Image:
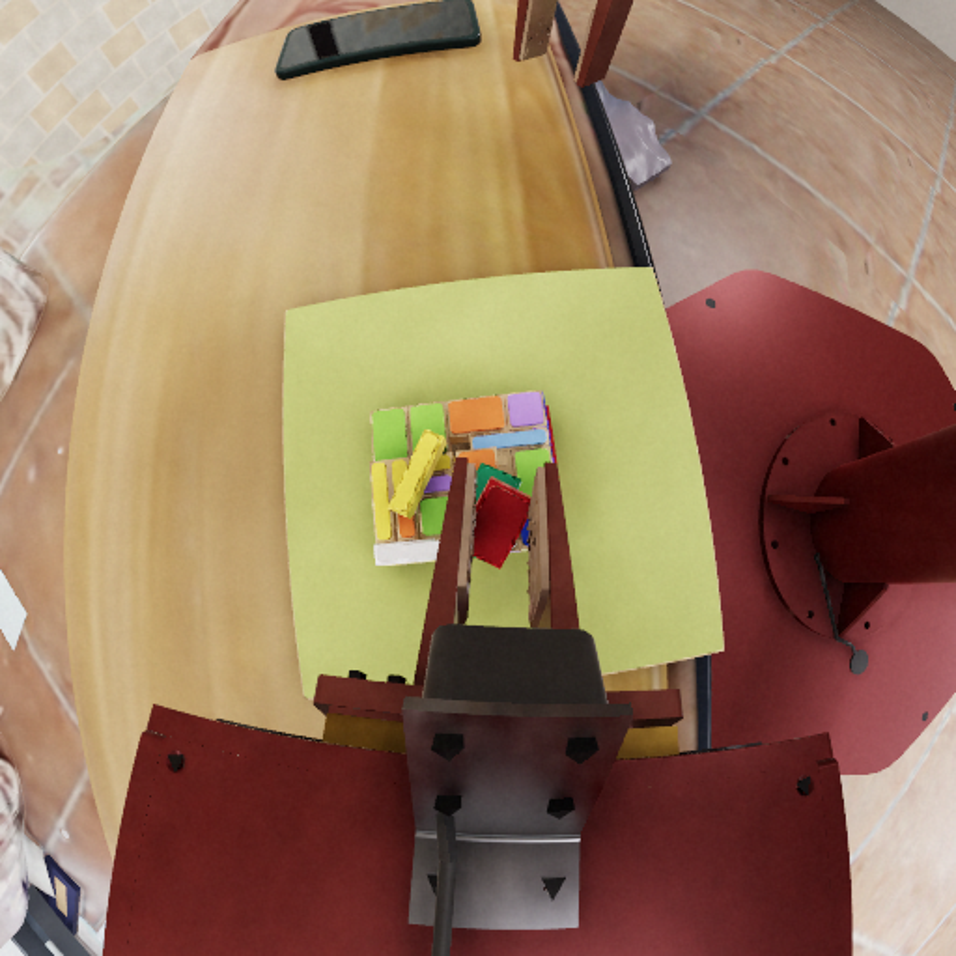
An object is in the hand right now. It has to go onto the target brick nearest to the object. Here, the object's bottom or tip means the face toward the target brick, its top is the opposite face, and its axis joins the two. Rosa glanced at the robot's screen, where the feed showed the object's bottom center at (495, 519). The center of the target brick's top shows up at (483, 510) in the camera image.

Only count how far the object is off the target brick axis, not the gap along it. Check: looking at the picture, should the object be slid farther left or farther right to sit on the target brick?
Farther left
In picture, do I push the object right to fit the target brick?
No
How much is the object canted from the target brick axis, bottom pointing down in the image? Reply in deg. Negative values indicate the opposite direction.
-15
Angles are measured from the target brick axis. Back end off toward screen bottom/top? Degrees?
Toward screen bottom, 15°
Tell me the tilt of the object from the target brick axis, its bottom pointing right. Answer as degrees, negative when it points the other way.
-1
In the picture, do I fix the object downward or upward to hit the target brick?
Fix it upward in the picture.
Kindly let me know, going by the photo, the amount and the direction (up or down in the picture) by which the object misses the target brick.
Down, 3.8 mm
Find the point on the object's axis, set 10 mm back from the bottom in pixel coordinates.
(495, 524)
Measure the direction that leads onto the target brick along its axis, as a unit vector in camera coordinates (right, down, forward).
[0.04, 0.18, 0.98]
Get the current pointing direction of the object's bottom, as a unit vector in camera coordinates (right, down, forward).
[0.03, -0.09, 1.00]
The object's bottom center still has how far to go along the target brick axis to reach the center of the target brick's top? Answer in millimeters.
Can't tell exactly when looking along the axis: roughly 2 to 20 mm. A side view would help.
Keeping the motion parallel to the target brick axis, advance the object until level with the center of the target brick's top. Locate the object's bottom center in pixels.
(495, 521)
